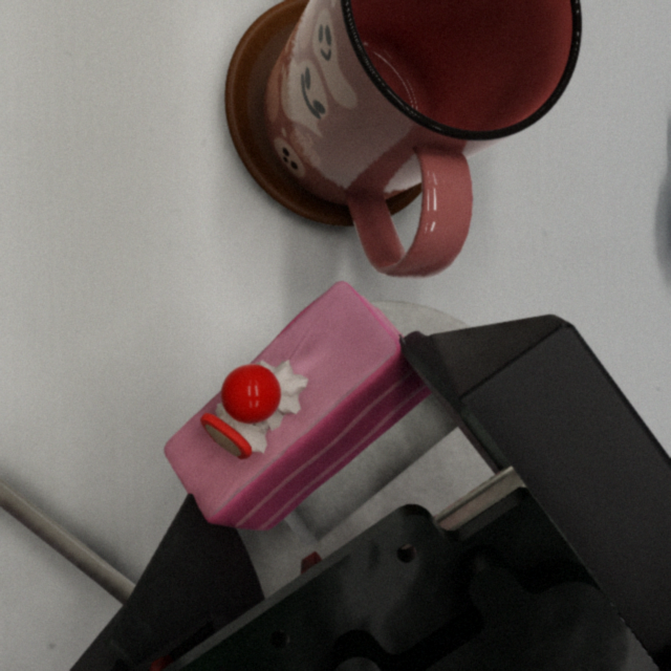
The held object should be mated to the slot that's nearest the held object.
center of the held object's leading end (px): (324, 424)
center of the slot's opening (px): (359, 453)
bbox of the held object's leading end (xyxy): [221, 314, 443, 539]
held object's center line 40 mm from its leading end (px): (257, 402)
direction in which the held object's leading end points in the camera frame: [0.38, 0.25, 0.89]
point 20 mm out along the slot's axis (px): (341, 437)
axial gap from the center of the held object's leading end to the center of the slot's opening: 42.0 mm
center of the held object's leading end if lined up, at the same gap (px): (317, 416)
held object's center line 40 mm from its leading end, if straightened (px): (268, 376)
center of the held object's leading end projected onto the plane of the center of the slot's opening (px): (365, 460)

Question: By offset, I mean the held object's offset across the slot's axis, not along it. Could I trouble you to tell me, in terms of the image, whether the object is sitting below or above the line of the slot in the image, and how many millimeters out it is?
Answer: Below, 2.6 mm

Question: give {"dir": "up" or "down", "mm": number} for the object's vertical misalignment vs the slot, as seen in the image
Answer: {"dir": "down", "mm": 2.6}

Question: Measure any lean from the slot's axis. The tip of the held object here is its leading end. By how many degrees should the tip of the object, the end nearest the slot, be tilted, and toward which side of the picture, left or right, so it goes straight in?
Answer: 4° to the left

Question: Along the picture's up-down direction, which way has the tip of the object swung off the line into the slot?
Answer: Upward

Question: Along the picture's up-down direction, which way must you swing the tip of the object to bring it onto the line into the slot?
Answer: Downward

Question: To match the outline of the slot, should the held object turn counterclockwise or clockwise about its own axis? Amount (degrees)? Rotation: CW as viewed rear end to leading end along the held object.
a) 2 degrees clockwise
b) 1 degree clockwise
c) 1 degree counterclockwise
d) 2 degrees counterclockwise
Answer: d
